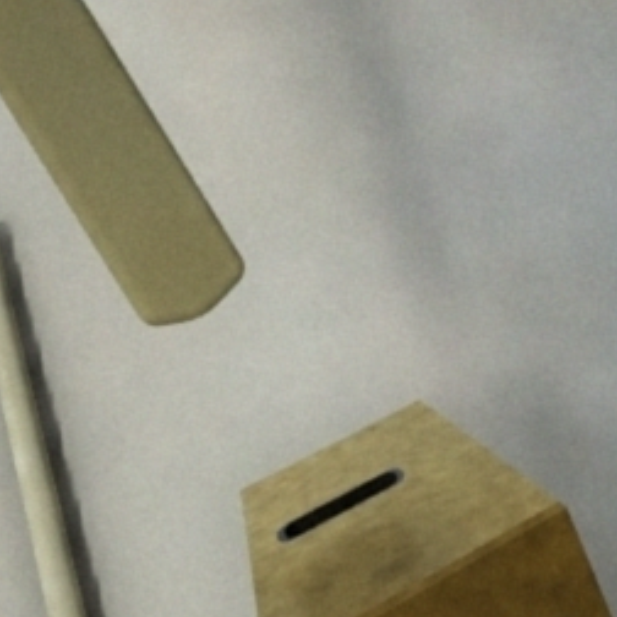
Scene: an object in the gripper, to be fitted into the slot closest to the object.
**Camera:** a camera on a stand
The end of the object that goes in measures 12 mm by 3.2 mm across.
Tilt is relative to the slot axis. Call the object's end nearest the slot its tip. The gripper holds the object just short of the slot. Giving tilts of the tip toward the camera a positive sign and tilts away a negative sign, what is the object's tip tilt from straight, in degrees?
-9°

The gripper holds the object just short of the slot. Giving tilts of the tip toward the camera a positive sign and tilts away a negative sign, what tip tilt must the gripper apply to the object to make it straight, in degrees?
+9°

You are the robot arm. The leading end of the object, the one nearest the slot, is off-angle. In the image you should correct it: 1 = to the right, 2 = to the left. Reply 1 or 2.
2

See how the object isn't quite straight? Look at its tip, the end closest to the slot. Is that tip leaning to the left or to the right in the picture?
Right

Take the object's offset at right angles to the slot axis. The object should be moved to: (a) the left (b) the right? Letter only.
b
